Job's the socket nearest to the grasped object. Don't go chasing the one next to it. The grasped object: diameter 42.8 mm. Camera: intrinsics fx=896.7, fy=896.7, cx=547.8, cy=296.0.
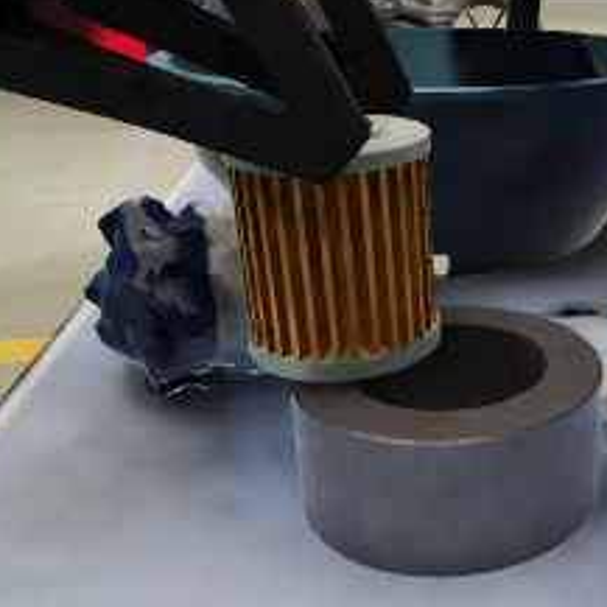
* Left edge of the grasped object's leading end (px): (251, 346)
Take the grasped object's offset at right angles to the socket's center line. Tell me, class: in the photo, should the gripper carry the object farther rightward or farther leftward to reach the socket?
It should carry it farther rightward.
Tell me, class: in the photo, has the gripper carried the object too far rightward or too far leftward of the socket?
It has carried it too far leftward.
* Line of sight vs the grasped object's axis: 66°
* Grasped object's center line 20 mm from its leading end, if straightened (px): (340, 257)
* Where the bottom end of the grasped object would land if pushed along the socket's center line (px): (348, 347)
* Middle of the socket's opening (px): (448, 362)
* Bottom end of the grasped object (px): (347, 338)
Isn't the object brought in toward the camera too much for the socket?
No
